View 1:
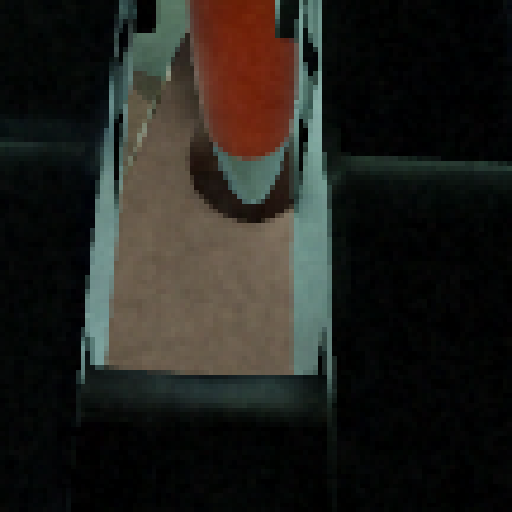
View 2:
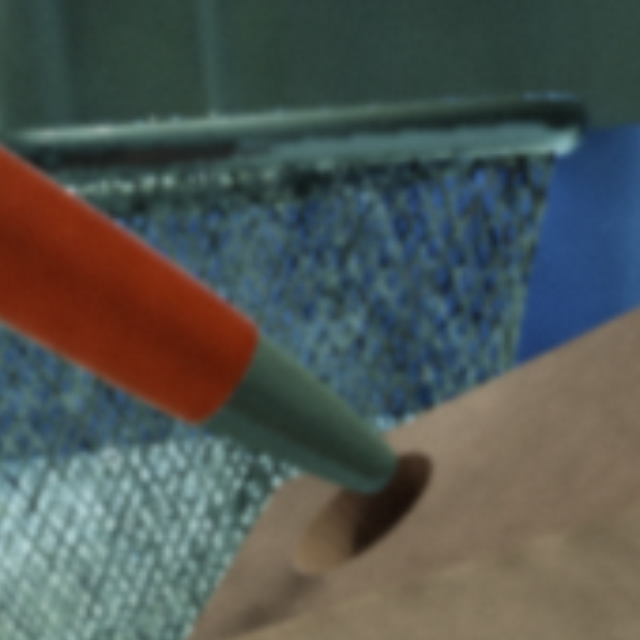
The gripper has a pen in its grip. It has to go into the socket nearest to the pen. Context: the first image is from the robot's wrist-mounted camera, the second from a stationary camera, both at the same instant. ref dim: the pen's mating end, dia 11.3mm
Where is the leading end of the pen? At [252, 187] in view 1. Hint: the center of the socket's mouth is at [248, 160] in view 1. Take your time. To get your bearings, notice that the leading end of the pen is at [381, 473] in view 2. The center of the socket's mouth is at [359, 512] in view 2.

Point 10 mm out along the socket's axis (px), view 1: [264, 134]
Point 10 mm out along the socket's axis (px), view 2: [283, 434]
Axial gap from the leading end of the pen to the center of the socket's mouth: 1.9 mm
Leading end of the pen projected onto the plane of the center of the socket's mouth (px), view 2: [396, 489]
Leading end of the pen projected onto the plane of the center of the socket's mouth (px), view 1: [249, 192]

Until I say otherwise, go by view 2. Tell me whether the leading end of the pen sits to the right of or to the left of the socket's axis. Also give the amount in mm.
3.6 mm right

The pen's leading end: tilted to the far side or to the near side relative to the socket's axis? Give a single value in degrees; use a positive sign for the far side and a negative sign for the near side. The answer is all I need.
7.9

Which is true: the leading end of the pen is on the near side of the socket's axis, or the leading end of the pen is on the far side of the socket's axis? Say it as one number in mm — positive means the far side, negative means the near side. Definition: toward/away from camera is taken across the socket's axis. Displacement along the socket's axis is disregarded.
-1.3
